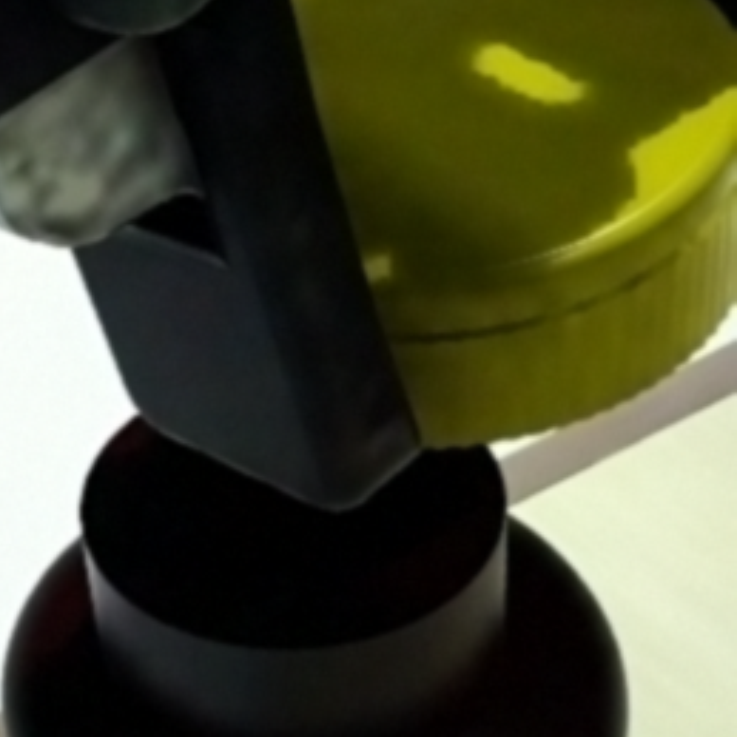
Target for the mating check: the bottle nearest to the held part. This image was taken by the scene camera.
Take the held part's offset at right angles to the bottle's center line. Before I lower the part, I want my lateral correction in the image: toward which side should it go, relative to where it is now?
The left.

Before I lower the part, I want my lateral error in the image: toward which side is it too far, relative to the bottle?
The right.

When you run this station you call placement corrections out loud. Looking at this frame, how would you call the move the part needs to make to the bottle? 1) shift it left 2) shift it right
1

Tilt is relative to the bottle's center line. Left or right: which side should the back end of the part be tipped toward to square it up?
Right

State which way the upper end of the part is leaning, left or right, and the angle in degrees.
Left, 3 degrees

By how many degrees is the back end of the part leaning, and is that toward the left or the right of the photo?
3°, toward the left.

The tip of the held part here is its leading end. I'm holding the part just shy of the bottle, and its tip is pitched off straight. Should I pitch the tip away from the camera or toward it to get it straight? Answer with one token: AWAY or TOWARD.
TOWARD

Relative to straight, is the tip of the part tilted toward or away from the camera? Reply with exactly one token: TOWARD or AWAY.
AWAY

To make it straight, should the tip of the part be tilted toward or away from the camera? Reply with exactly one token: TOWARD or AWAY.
TOWARD

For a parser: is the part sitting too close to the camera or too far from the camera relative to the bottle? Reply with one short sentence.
It is too far from the camera.

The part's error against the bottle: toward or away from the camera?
Away

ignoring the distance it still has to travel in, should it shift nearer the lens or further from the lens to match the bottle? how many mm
nearer the lens, 5.5 mm
